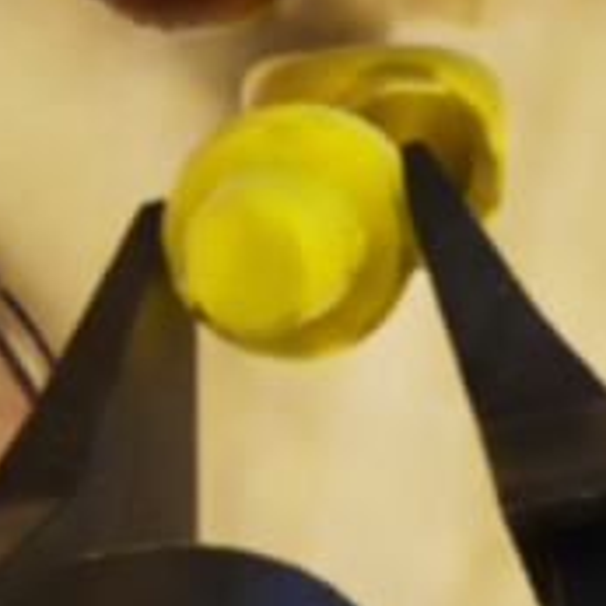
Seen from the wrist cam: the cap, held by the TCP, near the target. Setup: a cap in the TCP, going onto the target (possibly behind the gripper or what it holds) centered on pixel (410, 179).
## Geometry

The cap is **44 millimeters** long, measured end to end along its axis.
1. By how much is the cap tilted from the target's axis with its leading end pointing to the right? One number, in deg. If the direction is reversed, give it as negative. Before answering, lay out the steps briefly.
Leading end at (305, 223)
30 mm back along its center line: (269, 251)
If it were straight, that would be at (321, 271)
The difference has a component of 51.6 px to the left
At about 6.98 px/mm, that's 51.6 / 6.98 = 7.4 mm
Its back end leans asin(7.4 / 30) = 14° that way, so its leading end points to the right
Final answer: 14
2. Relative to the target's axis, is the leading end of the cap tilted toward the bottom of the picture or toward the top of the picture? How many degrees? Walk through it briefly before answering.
Leading end at (305, 223)
30 mm back along its center line: (269, 251)
If it were straight, that would be at (321, 271)
The difference has a component of 19.9 px toward the top of the picture
At about 6.72 px/mm, that's 19.9 / 6.72 = 3.0 mm
Its back end leans asin(3.0 / 30) = 6° that way, so its leading end points toward the bottom of the picture
Final answer: 6° down
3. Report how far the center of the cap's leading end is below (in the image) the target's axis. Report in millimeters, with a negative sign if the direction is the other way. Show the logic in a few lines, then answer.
Leading end at (305, 223), target at (410, 179)
Gap along the axis ≈ 6.7 mm
Pushed straight on, it lands at (302, 214)
Its miss has a component of 32.3 px toward the bottom of the picture
Scale that way ≈ 5.41 px/mm
Offset = 32.3 / 5.41 = 6.0 mm
Final answer: 6.0
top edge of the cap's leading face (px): (305, 103)
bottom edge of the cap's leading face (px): (305, 338)
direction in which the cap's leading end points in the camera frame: [0.12, -0.16, 0.98]
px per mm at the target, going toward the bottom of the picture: 5.4
